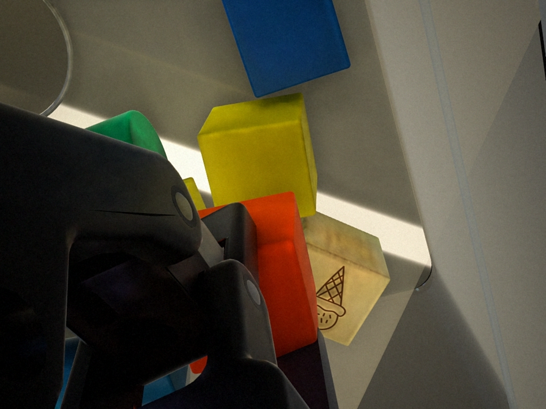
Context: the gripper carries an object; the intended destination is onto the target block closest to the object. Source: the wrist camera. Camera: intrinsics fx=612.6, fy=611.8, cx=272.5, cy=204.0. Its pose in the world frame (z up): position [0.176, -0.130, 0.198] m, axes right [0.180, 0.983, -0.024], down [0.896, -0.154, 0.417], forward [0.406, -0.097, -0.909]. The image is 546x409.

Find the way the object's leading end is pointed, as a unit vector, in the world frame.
[0.00, 0.00, -1.00]

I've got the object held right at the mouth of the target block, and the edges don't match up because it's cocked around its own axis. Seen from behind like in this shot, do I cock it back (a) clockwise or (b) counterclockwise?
a

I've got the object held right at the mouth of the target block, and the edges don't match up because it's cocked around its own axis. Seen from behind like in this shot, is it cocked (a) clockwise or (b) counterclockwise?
b

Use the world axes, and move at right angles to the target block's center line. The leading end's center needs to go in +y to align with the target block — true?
yes

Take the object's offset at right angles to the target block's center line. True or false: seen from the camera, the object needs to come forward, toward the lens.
True

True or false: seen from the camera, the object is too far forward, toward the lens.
False

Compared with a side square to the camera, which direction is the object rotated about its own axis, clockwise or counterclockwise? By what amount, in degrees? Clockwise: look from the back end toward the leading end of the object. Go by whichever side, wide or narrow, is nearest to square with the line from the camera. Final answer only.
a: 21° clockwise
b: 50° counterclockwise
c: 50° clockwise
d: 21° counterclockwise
d

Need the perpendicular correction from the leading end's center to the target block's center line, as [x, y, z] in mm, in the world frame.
[-8.6, 3.0, 0.0]

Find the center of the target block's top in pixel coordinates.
(258, 177)

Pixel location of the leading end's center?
(248, 251)

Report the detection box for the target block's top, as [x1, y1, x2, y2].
[196, 118, 317, 232]

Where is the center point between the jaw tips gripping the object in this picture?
(246, 286)

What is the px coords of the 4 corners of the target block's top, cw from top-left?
(196, 136), (300, 118), (317, 217), (219, 232)

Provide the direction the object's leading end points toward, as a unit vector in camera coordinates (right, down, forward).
[0.03, -0.41, 0.91]

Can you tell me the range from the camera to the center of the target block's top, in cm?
17.7 cm

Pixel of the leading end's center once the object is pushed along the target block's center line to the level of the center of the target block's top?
(253, 206)
